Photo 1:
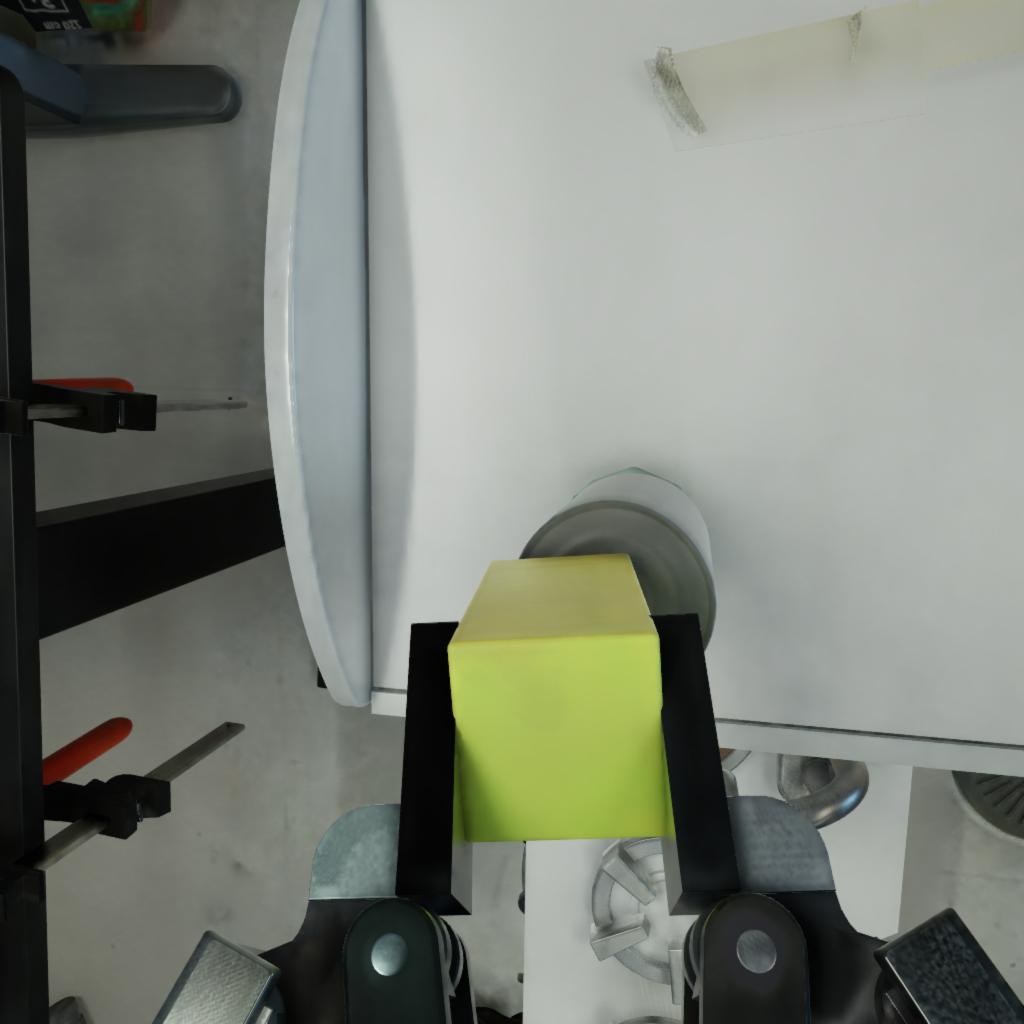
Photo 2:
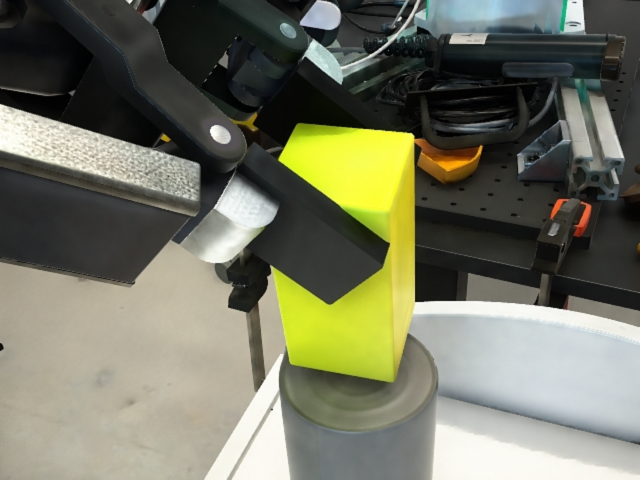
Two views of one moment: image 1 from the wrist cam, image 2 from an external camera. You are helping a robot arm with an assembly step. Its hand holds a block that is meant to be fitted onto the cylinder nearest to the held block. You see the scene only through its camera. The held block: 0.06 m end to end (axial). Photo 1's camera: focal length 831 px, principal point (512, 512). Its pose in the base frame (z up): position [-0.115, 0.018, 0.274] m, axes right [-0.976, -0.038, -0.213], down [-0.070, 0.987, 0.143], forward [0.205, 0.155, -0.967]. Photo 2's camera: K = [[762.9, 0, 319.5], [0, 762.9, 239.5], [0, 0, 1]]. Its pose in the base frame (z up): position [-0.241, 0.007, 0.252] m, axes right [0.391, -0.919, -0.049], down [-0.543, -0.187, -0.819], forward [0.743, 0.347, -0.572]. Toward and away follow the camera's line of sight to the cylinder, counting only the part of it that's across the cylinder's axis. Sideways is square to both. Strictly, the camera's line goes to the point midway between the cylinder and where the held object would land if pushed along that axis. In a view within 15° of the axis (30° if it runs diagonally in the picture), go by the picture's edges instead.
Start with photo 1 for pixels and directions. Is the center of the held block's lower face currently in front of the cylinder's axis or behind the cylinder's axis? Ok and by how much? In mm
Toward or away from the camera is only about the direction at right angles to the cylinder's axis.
behind, 7 mm
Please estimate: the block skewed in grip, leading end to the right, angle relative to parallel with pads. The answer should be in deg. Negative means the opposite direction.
1
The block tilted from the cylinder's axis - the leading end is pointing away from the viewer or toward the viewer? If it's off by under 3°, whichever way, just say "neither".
away
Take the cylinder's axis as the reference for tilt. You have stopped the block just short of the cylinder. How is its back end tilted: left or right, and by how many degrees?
Right, 7°
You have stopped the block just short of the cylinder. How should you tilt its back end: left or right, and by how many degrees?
Left, 7°
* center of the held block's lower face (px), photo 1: (563, 624)
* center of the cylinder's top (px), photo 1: (609, 605)
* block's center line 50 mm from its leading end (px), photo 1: (559, 714)
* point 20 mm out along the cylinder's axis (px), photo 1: (598, 632)
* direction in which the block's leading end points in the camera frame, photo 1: [0.07, -0.13, 0.99]
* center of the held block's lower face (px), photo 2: (354, 334)
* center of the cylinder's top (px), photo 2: (355, 370)
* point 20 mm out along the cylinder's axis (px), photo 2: (353, 315)
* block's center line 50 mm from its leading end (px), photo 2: (342, 197)
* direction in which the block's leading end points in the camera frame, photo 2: [0.09, 0.73, 0.68]
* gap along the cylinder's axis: 5 mm
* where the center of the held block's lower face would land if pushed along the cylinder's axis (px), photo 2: (354, 346)
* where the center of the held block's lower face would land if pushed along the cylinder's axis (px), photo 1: (566, 618)
